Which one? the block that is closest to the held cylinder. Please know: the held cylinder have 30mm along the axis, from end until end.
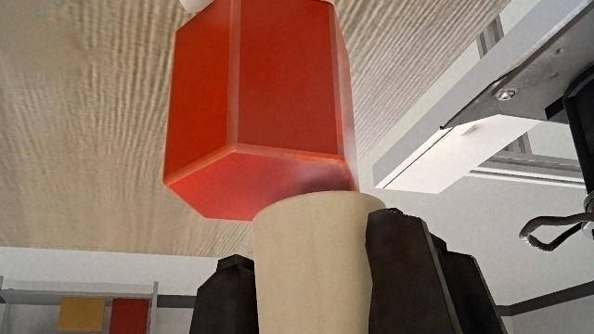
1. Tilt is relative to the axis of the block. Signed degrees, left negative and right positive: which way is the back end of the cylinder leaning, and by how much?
+4°
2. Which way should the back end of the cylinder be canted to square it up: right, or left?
It should be canted left.
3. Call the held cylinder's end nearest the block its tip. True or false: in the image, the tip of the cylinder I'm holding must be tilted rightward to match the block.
True
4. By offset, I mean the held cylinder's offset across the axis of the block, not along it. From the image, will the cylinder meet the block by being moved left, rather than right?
Yes
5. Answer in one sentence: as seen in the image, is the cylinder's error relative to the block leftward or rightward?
Its error is rightward.
